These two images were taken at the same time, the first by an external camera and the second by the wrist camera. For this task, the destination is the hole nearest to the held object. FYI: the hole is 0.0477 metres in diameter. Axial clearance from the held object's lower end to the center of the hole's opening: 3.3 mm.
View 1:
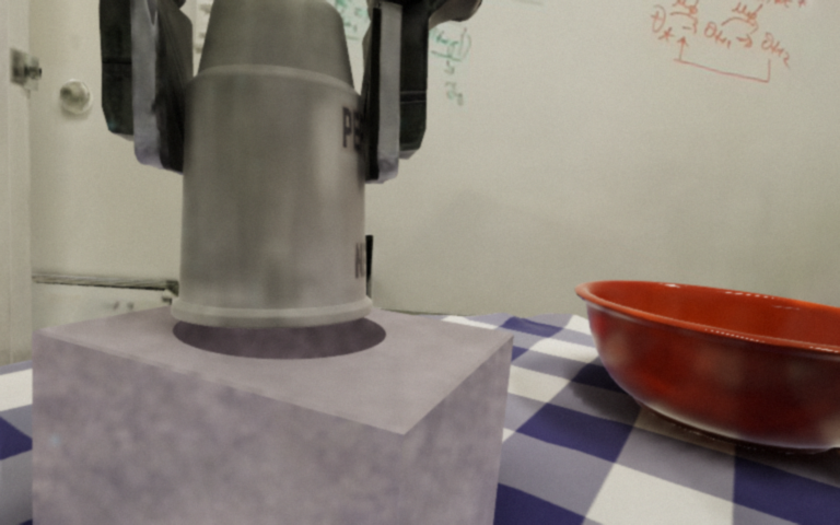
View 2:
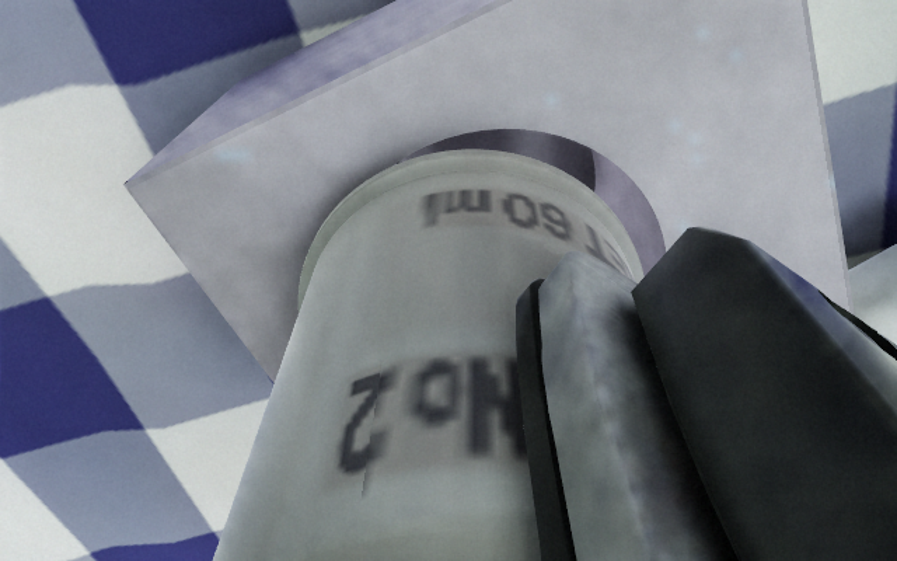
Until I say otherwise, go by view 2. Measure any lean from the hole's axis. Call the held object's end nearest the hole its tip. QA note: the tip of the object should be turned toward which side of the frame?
Left
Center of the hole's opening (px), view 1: [284, 327]
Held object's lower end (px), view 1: [276, 310]
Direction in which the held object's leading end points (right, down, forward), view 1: [-0.03, 1.00, 0.07]
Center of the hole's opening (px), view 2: [497, 297]
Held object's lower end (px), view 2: [470, 312]
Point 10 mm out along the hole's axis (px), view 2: [507, 337]
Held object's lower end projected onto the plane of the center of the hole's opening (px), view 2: [468, 299]
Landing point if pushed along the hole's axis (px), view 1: [276, 323]
